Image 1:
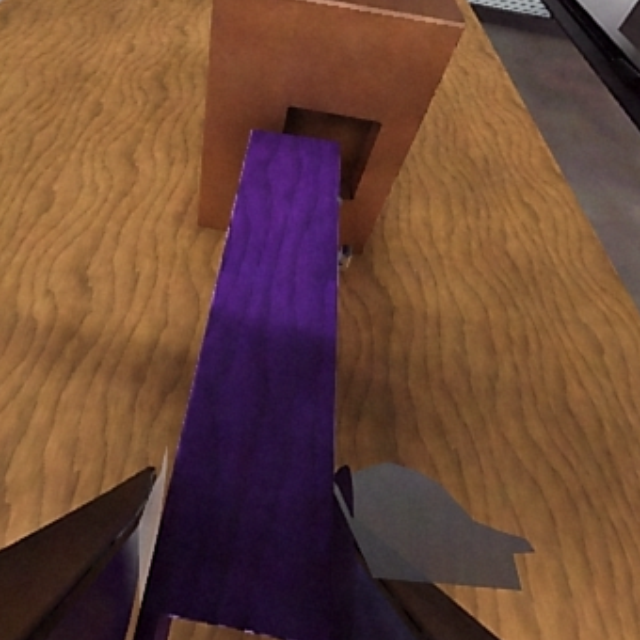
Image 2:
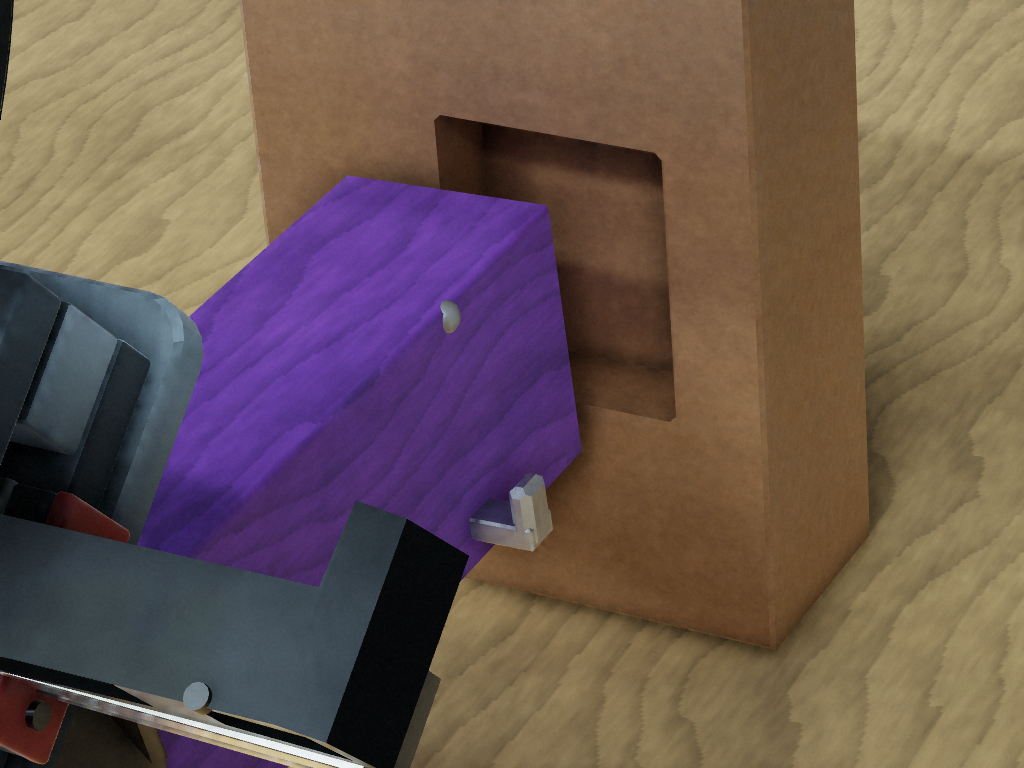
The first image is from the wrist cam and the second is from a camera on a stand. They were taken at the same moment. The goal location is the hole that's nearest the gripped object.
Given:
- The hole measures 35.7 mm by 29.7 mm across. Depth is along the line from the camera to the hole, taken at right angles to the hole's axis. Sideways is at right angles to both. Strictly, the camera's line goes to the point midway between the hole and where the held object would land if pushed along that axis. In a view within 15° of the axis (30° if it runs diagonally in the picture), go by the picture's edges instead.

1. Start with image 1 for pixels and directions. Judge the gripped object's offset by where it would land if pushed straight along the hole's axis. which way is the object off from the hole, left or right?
left

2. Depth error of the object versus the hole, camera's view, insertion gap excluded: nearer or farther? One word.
farther

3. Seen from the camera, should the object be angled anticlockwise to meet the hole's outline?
No

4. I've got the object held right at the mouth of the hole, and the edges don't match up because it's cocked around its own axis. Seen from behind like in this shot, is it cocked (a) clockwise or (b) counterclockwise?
b

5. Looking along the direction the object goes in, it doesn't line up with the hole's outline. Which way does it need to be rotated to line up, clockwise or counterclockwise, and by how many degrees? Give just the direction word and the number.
clockwise 3

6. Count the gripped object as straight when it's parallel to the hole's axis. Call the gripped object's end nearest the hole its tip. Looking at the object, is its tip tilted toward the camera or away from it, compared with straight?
toward

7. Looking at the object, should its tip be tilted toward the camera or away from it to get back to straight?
away

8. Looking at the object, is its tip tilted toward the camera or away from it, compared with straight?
toward

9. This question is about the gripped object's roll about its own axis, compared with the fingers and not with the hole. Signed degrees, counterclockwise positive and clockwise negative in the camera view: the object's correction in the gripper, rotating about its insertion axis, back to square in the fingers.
-3°
